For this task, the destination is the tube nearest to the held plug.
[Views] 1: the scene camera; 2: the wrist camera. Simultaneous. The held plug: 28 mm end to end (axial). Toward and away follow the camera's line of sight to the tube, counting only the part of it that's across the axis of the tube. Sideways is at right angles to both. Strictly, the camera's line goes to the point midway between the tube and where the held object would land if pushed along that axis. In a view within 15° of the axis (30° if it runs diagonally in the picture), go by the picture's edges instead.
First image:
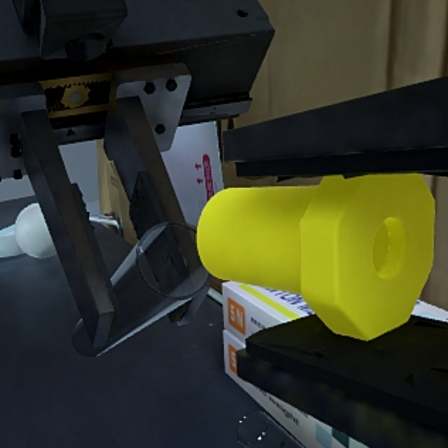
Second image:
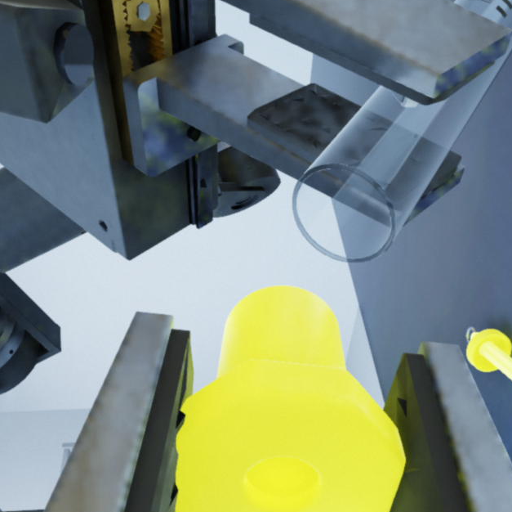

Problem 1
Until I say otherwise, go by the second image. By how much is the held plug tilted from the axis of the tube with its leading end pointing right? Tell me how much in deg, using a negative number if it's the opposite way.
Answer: -17.3
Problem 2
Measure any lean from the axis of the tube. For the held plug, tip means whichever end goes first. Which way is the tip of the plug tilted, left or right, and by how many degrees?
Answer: Left, 17.3 degrees
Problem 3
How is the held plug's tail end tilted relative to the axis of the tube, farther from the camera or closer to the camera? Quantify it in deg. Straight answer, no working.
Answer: Closer, 26.3°
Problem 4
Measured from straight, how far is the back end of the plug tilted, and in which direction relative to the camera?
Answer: 26.3°, toward the camera
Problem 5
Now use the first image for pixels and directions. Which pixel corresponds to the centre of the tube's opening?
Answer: (175, 260)
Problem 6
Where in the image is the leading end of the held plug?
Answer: (229, 234)
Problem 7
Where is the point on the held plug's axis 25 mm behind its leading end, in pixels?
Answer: (365, 245)
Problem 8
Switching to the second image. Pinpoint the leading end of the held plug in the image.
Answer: (281, 335)
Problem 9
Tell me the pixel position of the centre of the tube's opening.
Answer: (341, 217)
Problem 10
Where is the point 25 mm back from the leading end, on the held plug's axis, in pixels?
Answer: (282, 462)
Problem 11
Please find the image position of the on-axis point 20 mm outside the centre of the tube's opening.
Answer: (286, 290)
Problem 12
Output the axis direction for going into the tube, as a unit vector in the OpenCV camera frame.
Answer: [0.48, -0.68, 0.55]
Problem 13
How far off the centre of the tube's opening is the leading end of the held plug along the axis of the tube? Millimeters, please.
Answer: 28.3 mm
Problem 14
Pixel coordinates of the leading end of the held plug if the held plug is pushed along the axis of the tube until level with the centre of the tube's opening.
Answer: (360, 223)
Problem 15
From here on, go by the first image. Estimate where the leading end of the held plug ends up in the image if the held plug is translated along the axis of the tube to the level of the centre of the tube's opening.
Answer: (180, 273)
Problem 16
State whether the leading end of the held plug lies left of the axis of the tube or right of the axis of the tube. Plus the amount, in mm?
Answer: Right, 1.0 mm
